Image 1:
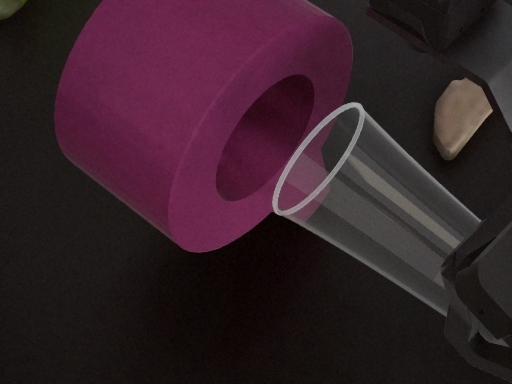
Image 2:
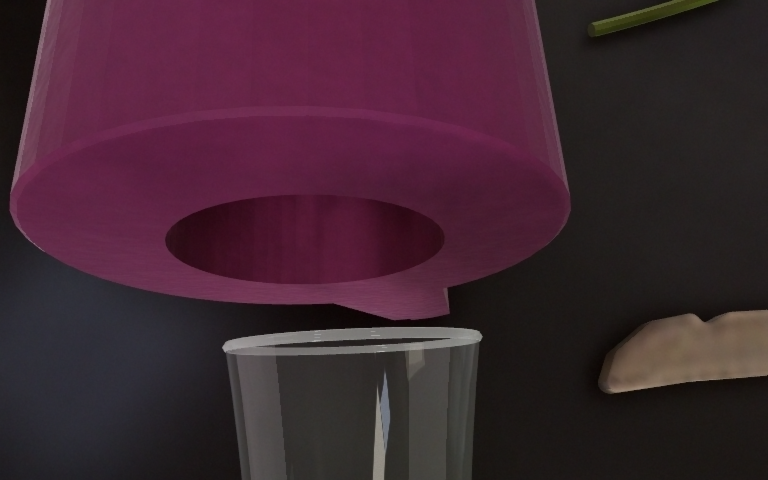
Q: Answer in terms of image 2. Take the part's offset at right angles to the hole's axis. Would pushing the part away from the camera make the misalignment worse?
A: Yes

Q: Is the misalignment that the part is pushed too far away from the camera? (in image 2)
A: Yes

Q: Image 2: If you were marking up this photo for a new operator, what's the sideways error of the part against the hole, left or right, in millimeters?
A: Right, 8 mm

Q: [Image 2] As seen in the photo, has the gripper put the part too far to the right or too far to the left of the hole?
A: It has put it too far to the right.

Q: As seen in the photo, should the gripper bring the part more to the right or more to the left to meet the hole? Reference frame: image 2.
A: It should bring it more to the left.

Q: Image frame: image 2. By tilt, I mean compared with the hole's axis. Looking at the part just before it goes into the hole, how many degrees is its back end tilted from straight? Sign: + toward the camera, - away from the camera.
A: -5°

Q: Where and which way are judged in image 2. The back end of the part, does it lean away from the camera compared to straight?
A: Yes

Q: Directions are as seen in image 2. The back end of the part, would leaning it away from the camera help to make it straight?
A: No
